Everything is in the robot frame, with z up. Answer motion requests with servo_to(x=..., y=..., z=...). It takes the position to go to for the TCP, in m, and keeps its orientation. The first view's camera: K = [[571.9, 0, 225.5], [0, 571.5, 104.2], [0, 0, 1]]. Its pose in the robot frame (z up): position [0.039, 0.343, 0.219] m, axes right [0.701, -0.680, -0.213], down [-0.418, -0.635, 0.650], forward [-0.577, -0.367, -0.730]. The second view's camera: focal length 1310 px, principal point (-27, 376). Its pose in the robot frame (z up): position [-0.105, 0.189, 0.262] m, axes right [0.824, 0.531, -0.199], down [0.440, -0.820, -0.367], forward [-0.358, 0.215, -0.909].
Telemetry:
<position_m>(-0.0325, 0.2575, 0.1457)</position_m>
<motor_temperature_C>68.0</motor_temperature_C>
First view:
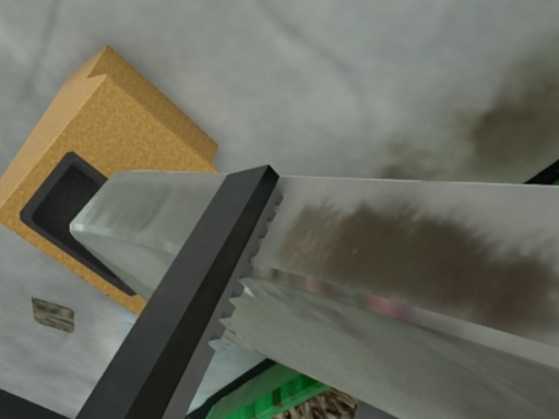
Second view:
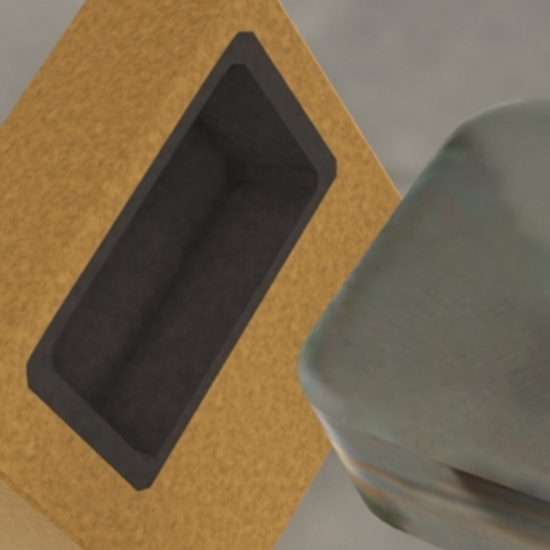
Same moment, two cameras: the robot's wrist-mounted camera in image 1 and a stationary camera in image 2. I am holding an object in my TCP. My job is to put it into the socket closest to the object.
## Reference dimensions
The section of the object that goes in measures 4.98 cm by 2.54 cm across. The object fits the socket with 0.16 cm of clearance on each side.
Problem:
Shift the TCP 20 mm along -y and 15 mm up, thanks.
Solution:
servo_to(x=-0.0325, y=0.2375, z=0.1607)

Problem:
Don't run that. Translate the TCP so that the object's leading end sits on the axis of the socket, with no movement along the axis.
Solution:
servo_to(x=-0.0324, y=0.2574, z=0.1455)
